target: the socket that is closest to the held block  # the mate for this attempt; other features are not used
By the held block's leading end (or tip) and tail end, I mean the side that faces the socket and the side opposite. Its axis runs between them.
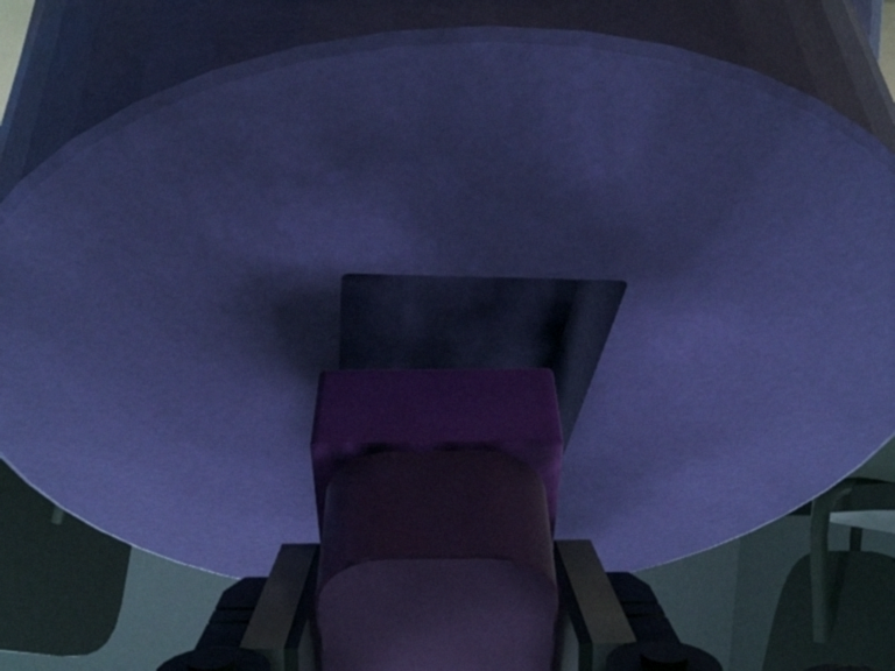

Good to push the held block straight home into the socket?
No. Swing the held block's tail end 16.6 deg farther from the camera, pivoting on its leading end. Turn it 4.8 deg clockwise, as seen from its tail end. Move the held block 4.2 mm right and 11.6 mm closer to the camera. Then guide it straight in.
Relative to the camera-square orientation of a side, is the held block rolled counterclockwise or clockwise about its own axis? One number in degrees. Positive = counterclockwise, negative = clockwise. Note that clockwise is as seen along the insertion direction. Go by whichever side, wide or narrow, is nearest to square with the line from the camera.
-0.4
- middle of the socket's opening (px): [458, 417]
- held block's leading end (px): [436, 525]
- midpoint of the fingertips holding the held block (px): [437, 622]
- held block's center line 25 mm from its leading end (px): [437, 664]
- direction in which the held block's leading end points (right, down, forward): [-0.01, -0.61, 0.79]
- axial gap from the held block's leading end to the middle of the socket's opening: 11.9 mm
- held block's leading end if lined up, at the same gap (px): [462, 488]
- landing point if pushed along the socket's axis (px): [433, 457]
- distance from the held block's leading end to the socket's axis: 12.3 mm
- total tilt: 16.6 deg
